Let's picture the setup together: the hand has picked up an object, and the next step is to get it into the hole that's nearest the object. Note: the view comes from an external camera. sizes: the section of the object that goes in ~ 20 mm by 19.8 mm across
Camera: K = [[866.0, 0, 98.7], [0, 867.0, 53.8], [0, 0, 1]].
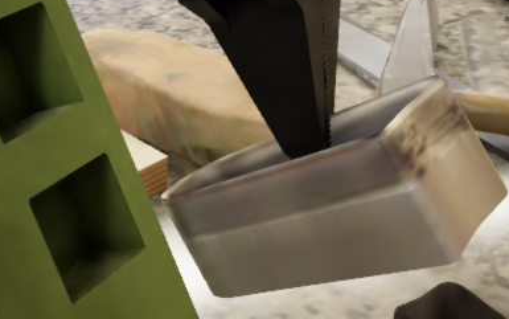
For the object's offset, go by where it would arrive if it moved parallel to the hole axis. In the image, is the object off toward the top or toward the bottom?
Bottom
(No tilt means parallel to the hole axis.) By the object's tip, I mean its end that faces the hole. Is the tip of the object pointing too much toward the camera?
No
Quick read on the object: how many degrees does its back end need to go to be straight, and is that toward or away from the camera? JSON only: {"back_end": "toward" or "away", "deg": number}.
{"back_end": "away", "deg": 2.8}
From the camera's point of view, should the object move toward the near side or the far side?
Toward the near side.
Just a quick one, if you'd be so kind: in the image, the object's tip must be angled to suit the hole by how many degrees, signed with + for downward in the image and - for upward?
-8.4°
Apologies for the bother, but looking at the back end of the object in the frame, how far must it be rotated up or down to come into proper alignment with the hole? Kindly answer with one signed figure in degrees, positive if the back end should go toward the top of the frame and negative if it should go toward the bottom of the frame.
-8.4°
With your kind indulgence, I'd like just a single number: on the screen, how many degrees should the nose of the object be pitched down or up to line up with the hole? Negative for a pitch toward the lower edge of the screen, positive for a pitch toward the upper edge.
+8.4°
